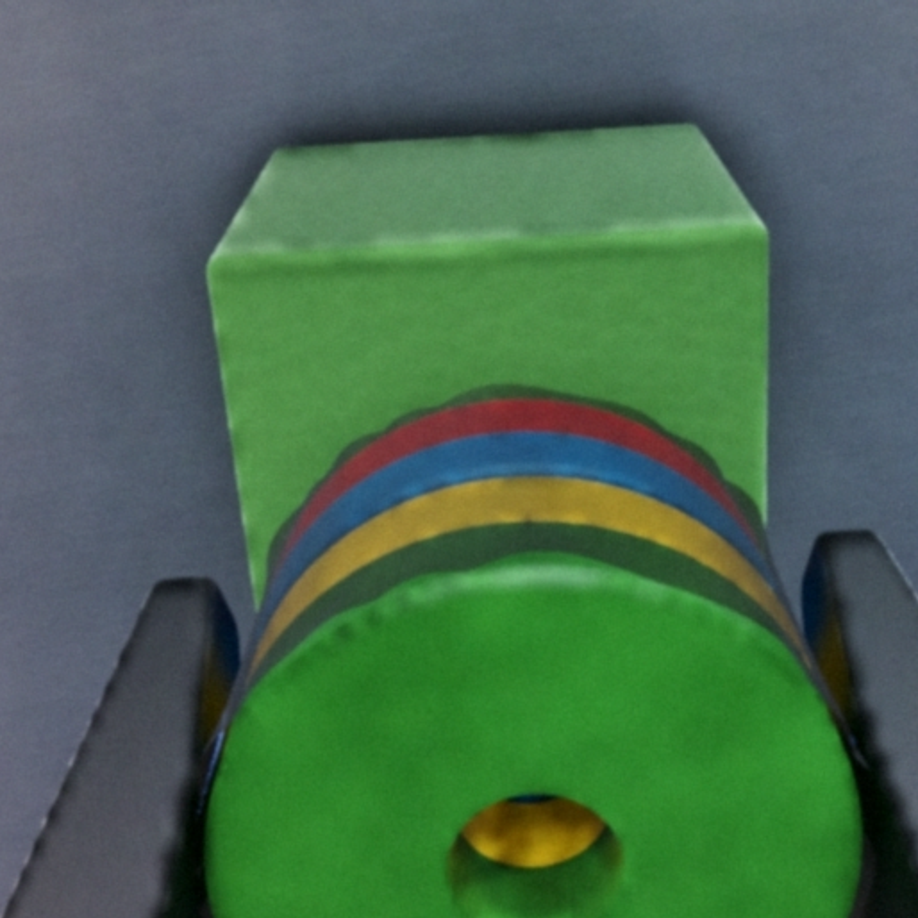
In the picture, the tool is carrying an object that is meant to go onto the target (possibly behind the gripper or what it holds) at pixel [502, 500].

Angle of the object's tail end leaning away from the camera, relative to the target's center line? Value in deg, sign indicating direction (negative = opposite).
-2

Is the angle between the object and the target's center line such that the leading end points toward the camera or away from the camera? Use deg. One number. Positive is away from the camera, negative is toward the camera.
2

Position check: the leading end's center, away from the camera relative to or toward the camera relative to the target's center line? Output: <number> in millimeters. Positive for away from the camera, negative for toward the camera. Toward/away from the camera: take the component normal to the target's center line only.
-10.2

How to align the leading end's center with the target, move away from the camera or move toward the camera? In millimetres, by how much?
Away, 10.2 mm
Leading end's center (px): (520, 632)
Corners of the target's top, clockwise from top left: (194, 267), (767, 224), (769, 701), (273, 739)
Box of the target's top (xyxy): [194, 224, 769, 739]
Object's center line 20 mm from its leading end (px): (526, 762)
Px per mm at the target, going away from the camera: 7.9
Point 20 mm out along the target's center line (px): (505, 579)
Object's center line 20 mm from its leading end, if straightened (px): (526, 769)
